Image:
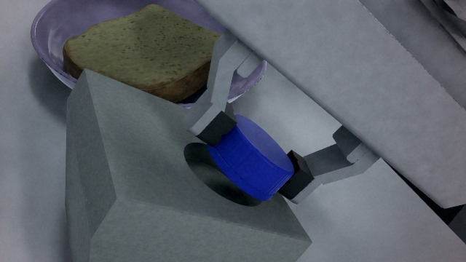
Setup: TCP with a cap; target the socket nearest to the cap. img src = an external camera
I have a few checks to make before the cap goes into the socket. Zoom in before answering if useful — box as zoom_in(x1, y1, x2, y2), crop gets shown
zoom_in(130, 72, 320, 262)
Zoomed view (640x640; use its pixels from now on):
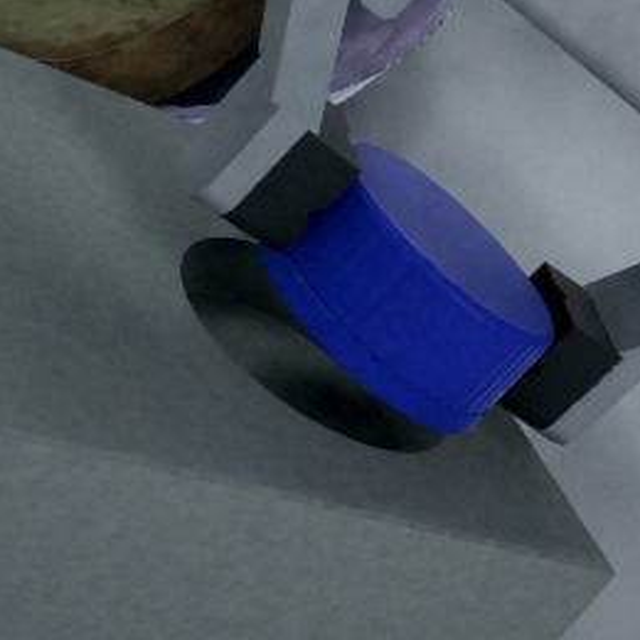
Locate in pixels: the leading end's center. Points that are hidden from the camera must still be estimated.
(366, 325)
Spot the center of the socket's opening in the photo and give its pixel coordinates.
(318, 339)
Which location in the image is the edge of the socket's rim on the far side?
(353, 293)
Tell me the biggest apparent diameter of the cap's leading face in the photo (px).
290
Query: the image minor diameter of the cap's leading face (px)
91
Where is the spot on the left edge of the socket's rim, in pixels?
(190, 245)
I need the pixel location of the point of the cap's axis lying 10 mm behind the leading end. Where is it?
(414, 276)
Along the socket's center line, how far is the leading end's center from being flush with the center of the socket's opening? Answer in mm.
6.2 mm
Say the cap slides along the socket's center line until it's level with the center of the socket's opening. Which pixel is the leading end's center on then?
(342, 358)
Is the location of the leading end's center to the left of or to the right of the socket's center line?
right
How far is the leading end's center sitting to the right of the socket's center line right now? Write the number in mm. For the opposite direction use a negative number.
4.2
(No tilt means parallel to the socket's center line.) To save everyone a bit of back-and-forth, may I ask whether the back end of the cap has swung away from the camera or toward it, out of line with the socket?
Away
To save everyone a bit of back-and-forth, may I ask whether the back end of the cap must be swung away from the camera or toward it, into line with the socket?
Toward
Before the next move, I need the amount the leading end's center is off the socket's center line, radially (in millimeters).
4.2
